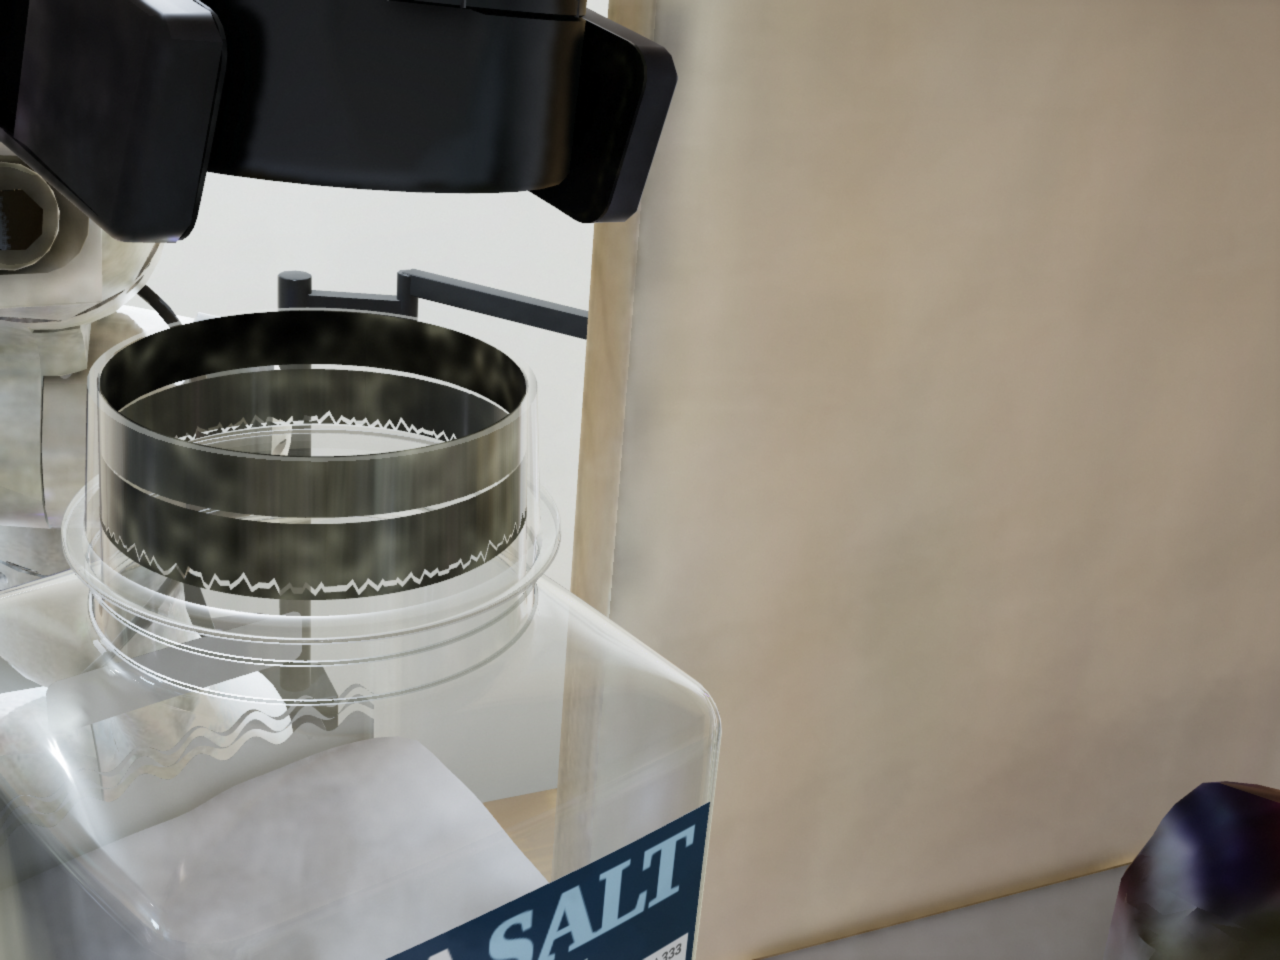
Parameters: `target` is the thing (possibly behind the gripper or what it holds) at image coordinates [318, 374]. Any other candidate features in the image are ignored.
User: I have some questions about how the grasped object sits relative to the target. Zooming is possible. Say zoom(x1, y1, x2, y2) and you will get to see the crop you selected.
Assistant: zoom(0, 0, 790, 790)
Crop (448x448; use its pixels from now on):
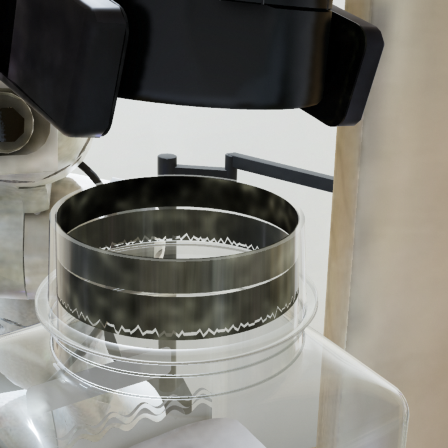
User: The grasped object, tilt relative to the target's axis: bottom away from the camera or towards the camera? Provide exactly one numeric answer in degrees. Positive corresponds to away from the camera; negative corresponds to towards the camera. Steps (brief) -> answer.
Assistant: If it were straight, the grasped object would be seen about 78° from end-on
It's seen about 83° from end-on
Its top leans 83 - 78 = 5° away from the camera, so its bottom points towards the camera
So: -5
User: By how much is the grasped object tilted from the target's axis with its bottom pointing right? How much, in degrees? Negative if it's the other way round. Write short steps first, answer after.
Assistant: Bottom at (182, 85)
10 mm back along its center line: (185, 32)
If it were straight, that would be at (182, 32)
The difference has a component of 3.1 px right
At about 5.36 px/mm, that's 3.1 / 5.36 = 0.6 mm
Its top leans asin(0.6 / 10) = 3° that way, so its bottom points left
So: -3
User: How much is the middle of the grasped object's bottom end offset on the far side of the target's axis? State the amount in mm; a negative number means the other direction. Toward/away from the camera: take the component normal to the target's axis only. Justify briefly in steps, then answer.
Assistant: Bottom at (182, 85), target at (180, 212)
Gap along the axis ≈ 22.8 mm
Pushed straight on, it lands at (183, 196)
Its miss has a component of 16.3 px away from the camera
Scale that way ≈ 1.7 px/mm
Offset = 16.3 / 1.7 = 9.6 mm
So: 9.6
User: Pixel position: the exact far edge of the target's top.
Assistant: (180, 173)
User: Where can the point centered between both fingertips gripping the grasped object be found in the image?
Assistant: (261, 93)
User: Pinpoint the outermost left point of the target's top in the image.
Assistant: (48, 210)
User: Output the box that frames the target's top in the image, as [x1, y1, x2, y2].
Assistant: [48, 173, 305, 262]
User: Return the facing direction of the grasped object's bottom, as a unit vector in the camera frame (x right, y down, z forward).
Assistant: [-0.12, 0.95, 0.30]
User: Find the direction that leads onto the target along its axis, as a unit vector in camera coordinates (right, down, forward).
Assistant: [-0.08, 0.91, 0.40]
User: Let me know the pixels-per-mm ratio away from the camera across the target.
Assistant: 1.8
